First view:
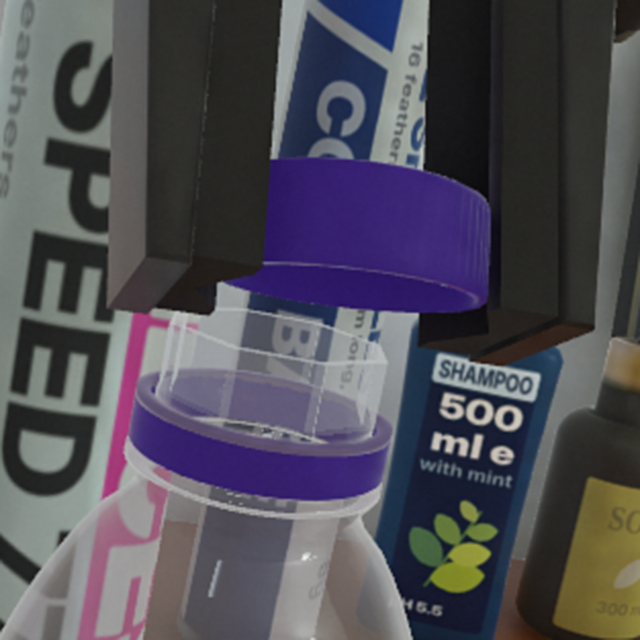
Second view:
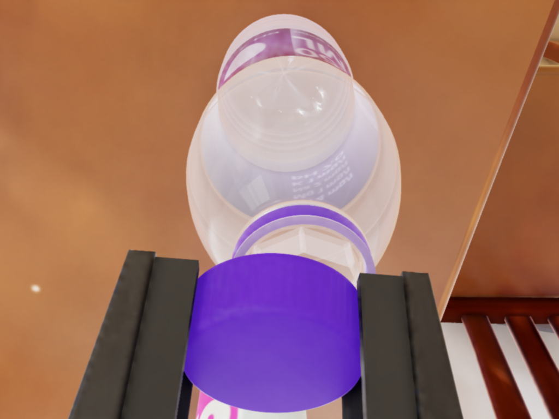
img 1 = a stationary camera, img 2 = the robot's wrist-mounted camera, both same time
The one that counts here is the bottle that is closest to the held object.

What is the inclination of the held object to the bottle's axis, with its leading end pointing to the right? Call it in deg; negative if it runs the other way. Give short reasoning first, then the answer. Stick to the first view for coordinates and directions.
Leading end at (347, 290)
10 mm back along its center line: (356, 207)
If it were straight, that would be at (364, 206)
The difference has a component of 6.8 px to the left
At about 8.5 px/mm, that's 6.8 / 8.5 = 0.8 mm
Its back end leans asin(0.8 / 10) = 5° that way, so its leading end points to the right
Answer: 5

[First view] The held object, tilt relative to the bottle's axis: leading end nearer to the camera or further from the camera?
nearer

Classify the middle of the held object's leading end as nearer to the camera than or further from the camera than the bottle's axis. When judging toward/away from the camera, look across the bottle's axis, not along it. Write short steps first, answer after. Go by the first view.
The first view: leading end at (347, 290), bottle at (279, 334)
The second view: leading end at (274, 313), bottle at (304, 306)
Let g be the gap along the axis, d the offset away from the first view's camera, and s the offset to the right in the first view
s ≈ 6.9 mm
In the first view it looks 6.6 mm out along the axis: 0.98 g + 0.19 d - 0.01 s = 6.6
In the second view it looks 0.7 mm out along the axis: 0.57 g + 0.72 d - 0.4 s = 0.7
Solving: g = 6.9 mm, d = -0.7 mm
Answer: nearer
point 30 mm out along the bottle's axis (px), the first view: (327, 82)
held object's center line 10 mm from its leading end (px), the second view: (272, 359)
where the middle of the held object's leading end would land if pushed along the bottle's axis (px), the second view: (274, 292)
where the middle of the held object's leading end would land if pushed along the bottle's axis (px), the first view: (336, 346)

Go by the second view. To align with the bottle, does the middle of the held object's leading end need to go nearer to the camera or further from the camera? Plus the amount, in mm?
3.7 mm further

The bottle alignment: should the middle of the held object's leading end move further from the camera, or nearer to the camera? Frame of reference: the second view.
further

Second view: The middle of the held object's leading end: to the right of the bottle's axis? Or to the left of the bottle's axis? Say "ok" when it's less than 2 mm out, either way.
left

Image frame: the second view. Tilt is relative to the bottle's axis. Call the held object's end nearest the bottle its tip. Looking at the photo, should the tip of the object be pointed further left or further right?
It should be pointed further left.
